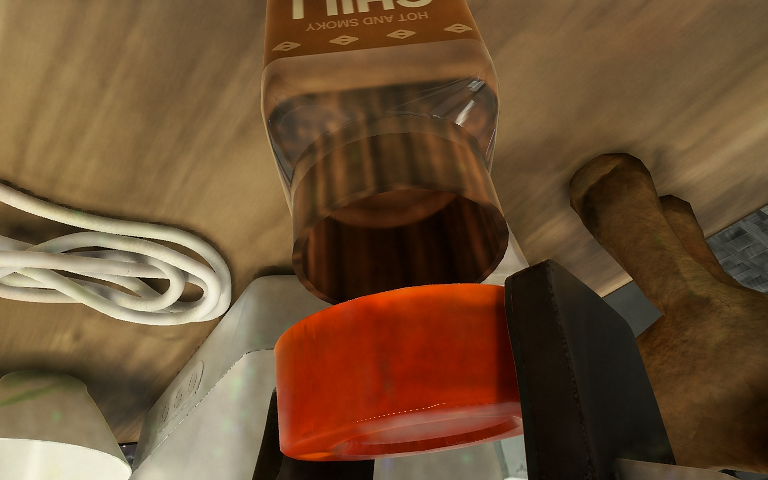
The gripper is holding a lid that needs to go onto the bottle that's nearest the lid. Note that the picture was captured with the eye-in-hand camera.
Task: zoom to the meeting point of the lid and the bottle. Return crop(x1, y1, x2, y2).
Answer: crop(250, 60, 670, 480)
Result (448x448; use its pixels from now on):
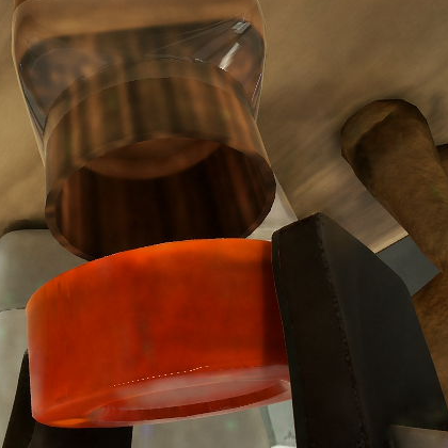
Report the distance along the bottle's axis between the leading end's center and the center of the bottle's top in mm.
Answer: 13.2 mm
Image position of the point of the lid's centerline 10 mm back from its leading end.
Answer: x=183, y=365
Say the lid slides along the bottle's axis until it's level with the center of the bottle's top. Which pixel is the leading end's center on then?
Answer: x=162, y=228
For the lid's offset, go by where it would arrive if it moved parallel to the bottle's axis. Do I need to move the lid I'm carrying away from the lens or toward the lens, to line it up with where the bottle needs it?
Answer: I need to move it toward the lens.
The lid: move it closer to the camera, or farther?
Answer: Closer
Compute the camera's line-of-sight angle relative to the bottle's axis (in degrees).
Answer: 54
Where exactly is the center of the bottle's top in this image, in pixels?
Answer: x=161, y=211
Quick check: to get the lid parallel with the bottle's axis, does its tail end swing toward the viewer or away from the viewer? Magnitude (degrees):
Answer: 9° toward
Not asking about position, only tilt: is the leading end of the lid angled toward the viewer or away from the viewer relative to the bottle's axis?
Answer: toward
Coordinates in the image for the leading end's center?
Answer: x=173, y=299
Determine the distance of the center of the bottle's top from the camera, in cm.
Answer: 8.7 cm
